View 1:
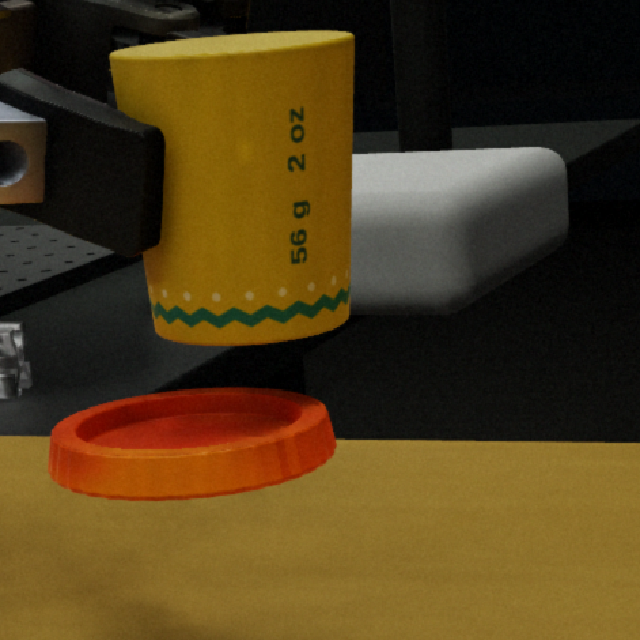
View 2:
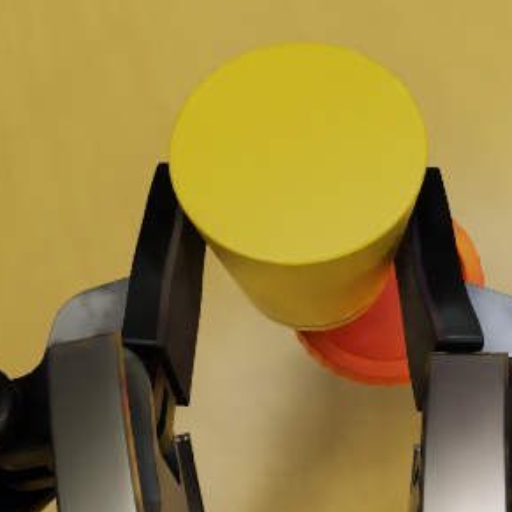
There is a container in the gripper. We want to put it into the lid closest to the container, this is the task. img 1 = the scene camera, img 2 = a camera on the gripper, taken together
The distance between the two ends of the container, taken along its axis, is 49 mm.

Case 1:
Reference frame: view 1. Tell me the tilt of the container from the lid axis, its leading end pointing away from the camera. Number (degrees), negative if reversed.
1.6

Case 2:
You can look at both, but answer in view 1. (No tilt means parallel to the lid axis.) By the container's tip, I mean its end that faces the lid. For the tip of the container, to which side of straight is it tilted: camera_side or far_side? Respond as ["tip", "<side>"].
["tip", "far_side"]

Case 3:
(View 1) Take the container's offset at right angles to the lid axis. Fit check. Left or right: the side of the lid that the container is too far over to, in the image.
Right

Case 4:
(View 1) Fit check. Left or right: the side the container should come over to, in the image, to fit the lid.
Left

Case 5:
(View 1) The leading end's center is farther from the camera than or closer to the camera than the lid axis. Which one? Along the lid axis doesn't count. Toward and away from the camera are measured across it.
farther

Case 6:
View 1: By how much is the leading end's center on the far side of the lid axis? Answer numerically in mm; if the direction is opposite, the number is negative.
10.9

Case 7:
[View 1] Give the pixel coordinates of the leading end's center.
(252, 323)

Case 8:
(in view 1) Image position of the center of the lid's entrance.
(188, 419)

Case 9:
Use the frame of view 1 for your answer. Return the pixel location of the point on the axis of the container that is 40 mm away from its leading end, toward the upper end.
(235, 96)

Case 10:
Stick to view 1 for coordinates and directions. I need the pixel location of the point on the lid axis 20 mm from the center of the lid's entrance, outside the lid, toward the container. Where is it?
(178, 305)

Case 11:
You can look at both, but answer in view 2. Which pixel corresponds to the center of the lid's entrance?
(385, 280)

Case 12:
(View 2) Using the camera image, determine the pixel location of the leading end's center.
(312, 257)

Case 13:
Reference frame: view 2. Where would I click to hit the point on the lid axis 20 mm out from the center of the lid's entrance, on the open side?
(388, 250)

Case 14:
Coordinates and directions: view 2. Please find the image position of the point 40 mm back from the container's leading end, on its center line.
(300, 169)

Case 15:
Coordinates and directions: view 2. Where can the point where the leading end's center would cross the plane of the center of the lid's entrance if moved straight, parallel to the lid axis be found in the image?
(316, 277)

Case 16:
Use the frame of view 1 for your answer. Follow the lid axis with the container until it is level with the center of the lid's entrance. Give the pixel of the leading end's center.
(258, 399)

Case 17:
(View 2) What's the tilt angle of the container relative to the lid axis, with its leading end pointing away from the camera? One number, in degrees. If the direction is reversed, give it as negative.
-1.4
